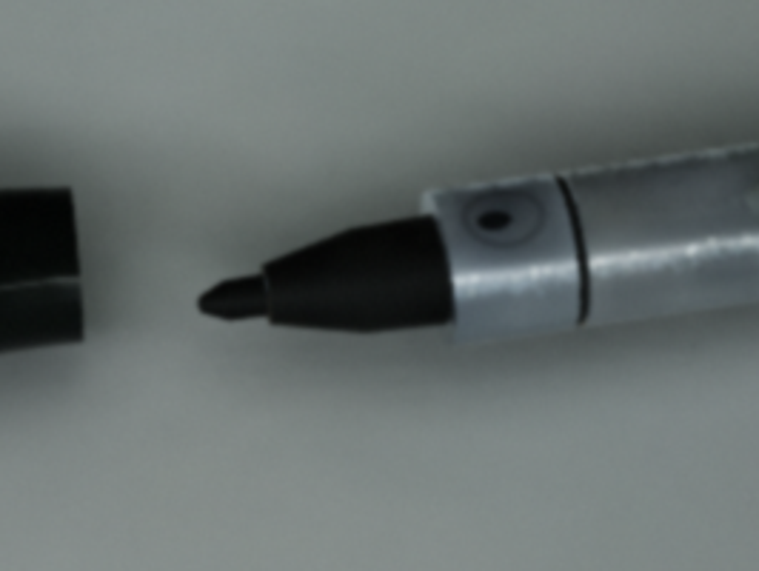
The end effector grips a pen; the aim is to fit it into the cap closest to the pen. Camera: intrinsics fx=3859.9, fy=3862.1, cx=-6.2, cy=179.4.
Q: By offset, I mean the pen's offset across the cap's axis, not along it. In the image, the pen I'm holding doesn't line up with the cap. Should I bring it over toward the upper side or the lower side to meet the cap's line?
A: upper

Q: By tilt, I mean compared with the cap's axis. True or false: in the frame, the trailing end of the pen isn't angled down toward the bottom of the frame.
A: True
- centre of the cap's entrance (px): [76, 264]
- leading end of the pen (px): [196, 305]
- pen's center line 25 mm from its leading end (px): [449, 267]
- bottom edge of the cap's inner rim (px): [82, 334]
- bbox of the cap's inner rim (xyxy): [71, 196, 82, 333]
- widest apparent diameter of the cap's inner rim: 137 px
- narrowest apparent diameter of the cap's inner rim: 4 px
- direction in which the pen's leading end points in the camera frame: [-0.99, 0.14, -0.06]
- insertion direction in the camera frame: [-1.00, 0.08, -0.01]
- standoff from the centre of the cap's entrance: 11.2 mm
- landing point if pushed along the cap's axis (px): [82, 314]
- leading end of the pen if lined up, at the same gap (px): [190, 256]
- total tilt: 5.1°
